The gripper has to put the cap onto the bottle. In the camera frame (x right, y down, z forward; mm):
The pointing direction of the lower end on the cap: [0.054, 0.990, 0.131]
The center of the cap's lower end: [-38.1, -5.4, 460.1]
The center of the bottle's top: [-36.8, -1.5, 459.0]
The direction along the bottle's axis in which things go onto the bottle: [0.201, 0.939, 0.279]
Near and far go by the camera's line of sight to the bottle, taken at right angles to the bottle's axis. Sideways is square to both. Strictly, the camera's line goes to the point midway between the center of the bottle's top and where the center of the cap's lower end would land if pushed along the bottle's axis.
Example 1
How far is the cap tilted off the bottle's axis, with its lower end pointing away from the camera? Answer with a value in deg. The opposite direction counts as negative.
-8
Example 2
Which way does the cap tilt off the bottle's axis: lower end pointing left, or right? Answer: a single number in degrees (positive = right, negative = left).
-10
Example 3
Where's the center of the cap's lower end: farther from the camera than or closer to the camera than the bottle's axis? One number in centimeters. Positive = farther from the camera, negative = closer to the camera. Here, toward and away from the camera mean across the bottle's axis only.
+0.2
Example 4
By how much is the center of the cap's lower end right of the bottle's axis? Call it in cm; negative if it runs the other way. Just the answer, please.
0.0
